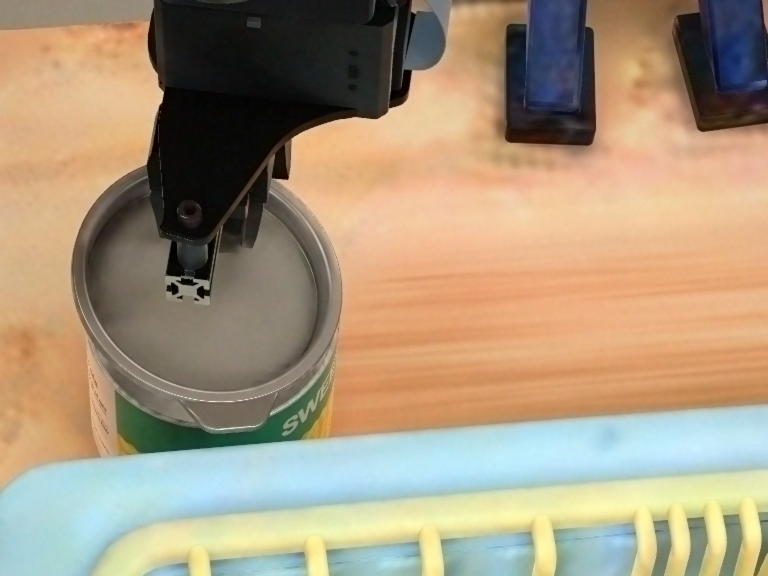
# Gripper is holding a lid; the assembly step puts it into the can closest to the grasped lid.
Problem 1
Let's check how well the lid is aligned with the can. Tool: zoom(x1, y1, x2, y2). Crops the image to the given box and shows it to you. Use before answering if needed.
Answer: zoom(0, 106, 470, 576)
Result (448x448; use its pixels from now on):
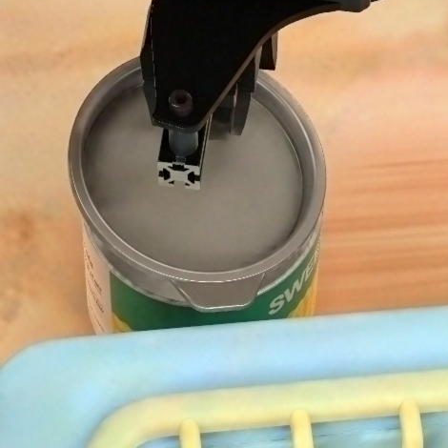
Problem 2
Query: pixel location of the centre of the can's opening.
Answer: [202, 197]
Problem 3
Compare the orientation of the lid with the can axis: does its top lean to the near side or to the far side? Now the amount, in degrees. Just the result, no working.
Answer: near side, 1.2°
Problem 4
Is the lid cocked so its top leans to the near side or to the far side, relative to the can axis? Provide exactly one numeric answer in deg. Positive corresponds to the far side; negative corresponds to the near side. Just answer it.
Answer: -1.2
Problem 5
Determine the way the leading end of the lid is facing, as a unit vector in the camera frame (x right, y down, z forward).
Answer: [-0.25, 0.45, 0.86]
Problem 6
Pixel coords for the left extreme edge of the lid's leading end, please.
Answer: [77, 168]
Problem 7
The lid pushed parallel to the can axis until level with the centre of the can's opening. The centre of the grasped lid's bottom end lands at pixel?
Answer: [191, 230]
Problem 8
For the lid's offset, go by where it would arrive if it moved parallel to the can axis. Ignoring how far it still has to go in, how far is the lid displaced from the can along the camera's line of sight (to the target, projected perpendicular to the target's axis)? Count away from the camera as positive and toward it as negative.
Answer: -9.0 mm
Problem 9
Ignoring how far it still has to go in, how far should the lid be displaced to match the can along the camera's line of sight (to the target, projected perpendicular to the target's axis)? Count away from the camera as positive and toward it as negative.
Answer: +9.0 mm
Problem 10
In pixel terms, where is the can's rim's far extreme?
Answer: [202, 96]
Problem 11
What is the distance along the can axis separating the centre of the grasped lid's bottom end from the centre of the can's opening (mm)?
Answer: 25.9 mm
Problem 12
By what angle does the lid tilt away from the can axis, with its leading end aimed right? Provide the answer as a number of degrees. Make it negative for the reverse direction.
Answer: -11.2
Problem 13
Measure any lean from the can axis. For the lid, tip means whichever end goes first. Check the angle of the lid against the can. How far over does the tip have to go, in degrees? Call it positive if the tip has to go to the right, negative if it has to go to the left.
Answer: +11.2°
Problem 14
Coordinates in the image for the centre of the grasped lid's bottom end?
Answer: [191, 179]
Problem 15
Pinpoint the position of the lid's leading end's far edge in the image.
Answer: [192, 79]
